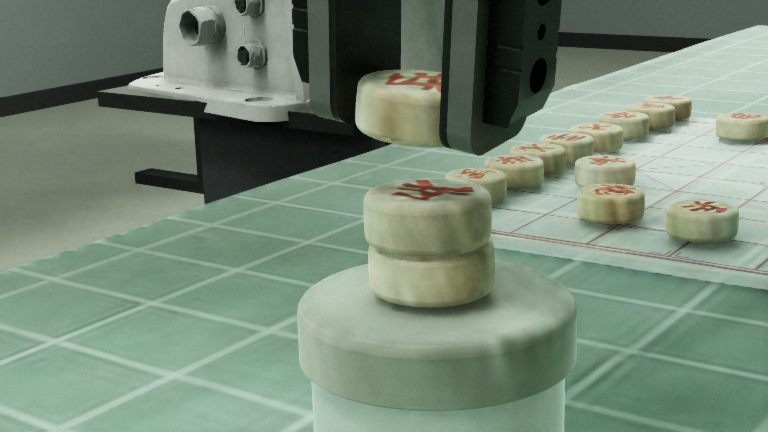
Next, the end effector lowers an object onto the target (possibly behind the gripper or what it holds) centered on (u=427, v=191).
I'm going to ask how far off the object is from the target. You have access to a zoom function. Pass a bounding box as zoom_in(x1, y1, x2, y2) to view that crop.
zoom_in(300, 20, 550, 270)
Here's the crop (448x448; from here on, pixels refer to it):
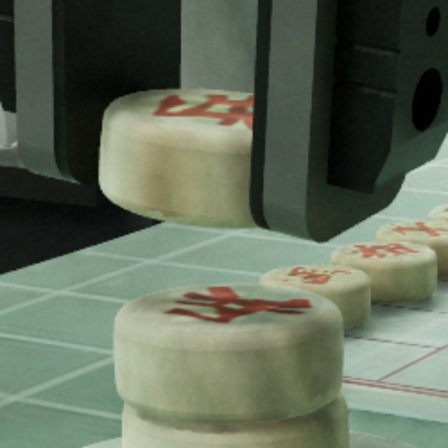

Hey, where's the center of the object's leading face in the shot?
(212, 200)

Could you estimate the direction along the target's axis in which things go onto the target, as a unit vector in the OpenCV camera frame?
[0.03, 0.96, 0.26]

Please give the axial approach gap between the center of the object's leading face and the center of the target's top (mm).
11.3 mm

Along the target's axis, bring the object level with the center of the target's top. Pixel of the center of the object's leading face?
(214, 301)

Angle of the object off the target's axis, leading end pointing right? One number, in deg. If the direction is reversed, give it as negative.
-5.8

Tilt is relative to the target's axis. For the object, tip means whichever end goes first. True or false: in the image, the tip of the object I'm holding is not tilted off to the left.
False

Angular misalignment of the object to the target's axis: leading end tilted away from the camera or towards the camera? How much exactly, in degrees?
Away, 3.6 deg

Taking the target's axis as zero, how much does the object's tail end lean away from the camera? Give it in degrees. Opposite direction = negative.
-3.6

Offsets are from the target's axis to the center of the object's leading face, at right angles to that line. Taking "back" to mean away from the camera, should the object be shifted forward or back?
forward

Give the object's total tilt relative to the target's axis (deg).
6.8 deg
